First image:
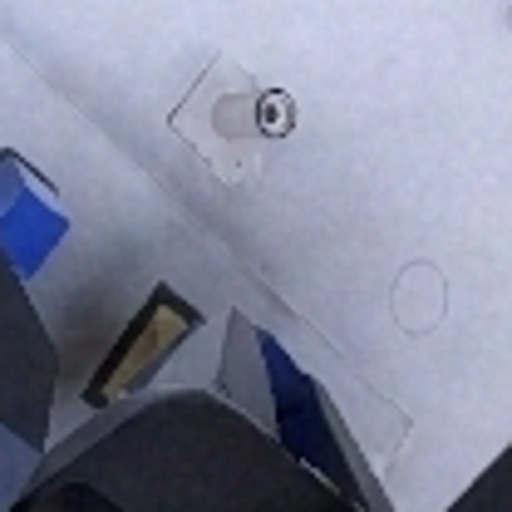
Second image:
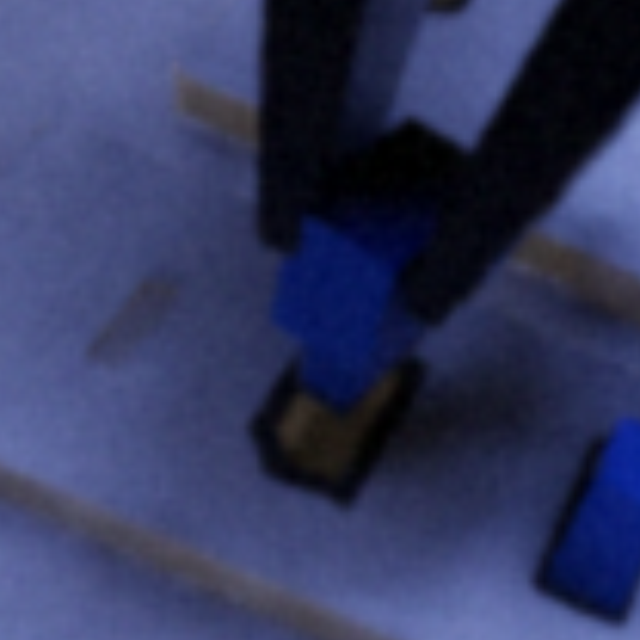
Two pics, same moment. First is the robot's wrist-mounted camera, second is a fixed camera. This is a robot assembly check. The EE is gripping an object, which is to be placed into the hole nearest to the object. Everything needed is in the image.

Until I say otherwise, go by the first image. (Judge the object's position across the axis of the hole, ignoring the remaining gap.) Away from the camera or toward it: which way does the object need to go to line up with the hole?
away
